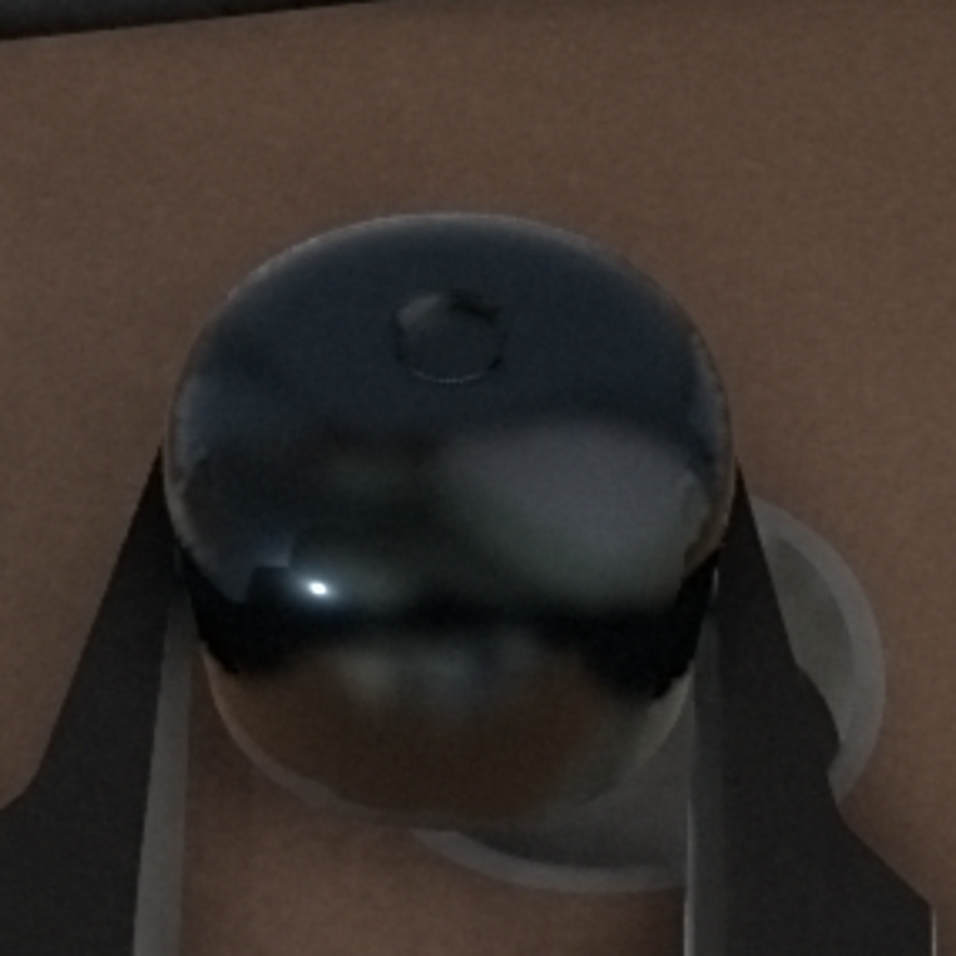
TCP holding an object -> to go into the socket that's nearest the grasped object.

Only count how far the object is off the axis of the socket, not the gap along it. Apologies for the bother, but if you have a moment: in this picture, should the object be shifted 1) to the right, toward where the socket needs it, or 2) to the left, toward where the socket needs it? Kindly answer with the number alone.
1
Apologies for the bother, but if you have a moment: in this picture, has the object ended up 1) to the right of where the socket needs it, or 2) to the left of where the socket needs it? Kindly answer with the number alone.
2
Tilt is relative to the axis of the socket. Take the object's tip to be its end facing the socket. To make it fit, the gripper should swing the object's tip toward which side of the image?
Right
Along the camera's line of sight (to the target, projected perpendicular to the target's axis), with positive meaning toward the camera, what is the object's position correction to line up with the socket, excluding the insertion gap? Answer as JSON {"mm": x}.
{"mm": 2.8}
